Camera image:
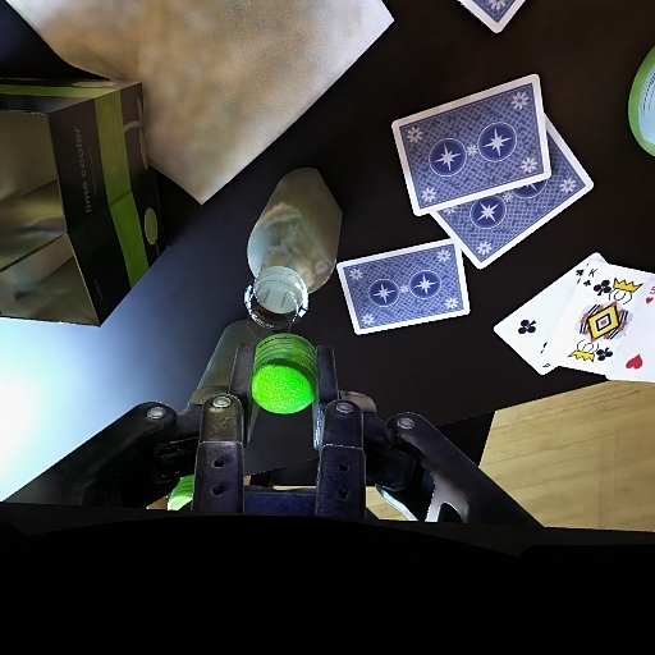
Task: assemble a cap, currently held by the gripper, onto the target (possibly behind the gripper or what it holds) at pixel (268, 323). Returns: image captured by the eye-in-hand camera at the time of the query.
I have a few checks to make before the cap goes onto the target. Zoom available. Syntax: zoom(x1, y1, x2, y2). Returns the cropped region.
zoom(220, 270, 380, 430)
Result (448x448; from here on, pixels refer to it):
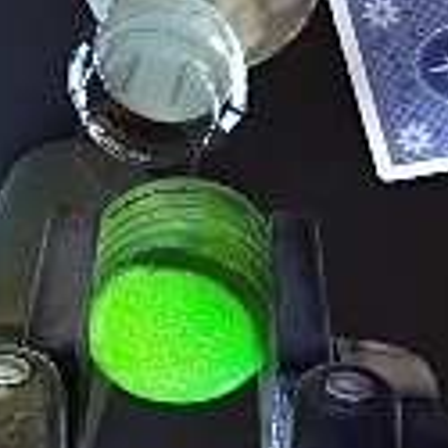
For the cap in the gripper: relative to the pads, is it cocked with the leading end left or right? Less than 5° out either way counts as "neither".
neither
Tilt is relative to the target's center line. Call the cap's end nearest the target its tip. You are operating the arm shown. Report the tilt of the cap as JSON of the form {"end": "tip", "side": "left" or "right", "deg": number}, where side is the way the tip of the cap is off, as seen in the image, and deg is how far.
{"end": "tip", "side": "left", "deg": 6}
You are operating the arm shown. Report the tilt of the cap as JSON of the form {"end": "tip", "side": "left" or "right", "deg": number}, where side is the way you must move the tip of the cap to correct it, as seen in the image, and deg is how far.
{"end": "tip", "side": "right", "deg": 6}
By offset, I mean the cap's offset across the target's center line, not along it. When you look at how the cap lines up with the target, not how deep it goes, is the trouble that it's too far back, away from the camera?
Yes
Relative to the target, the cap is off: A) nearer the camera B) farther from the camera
B
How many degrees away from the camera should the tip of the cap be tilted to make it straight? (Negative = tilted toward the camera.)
-4°
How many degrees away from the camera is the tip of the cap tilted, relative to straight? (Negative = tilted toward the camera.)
4°
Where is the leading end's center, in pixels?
(182, 255)
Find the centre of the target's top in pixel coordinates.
(136, 151)
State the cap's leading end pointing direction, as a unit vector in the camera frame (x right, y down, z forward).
[-0.05, -0.49, 0.87]
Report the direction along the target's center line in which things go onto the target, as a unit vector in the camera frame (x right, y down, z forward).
[0.07, -0.53, 0.85]
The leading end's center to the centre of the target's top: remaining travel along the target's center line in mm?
20 mm
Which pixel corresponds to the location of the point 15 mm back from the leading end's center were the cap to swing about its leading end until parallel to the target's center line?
(165, 322)
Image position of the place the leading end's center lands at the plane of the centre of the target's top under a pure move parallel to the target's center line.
(201, 178)
